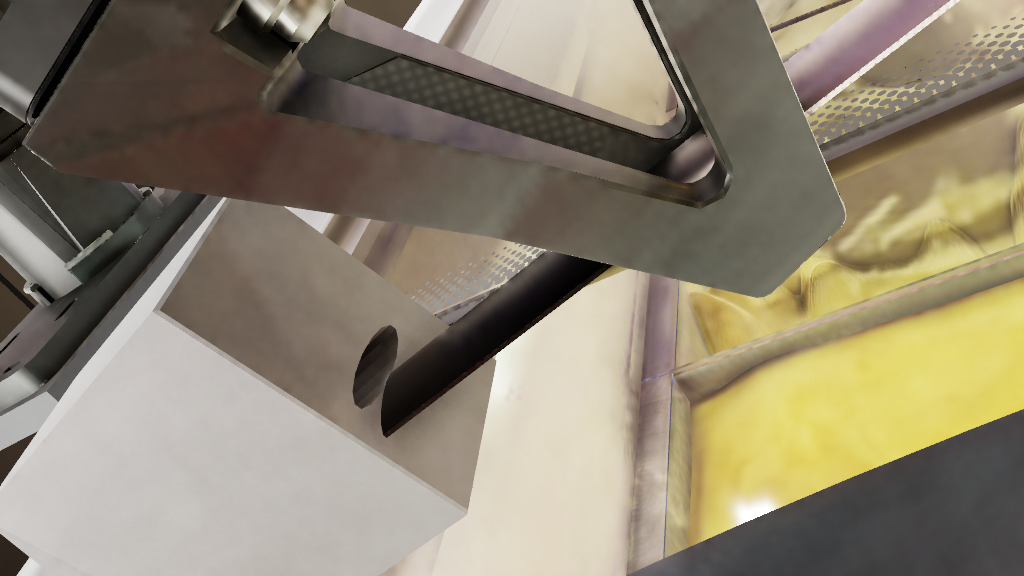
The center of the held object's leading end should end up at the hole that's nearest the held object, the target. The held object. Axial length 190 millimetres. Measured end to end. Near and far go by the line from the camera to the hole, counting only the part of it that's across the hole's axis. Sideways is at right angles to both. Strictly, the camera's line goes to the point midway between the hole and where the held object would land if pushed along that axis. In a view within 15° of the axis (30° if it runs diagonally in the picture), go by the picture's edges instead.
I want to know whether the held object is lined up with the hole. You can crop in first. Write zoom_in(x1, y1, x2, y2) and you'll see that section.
zoom_in(290, 166, 700, 576)
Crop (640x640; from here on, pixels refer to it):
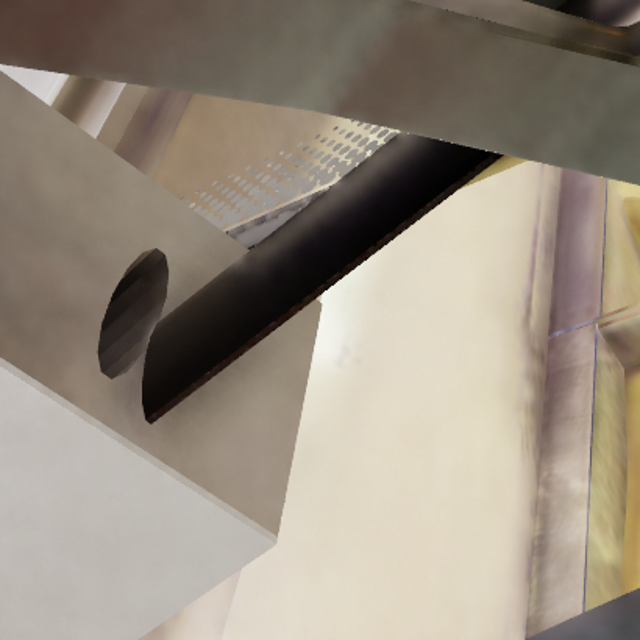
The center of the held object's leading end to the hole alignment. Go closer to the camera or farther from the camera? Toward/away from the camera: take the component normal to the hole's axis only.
farther
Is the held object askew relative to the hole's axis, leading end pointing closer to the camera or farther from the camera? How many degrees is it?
15.6° closer
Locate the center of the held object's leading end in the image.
(156, 369)
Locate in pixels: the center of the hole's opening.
(134, 310)
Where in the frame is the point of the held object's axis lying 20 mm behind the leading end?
(325, 238)
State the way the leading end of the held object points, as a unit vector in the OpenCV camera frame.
[-0.76, 0.59, 0.27]
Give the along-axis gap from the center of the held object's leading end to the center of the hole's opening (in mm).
5
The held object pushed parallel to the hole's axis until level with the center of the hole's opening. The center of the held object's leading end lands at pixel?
(127, 393)
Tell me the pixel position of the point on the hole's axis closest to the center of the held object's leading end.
(162, 285)
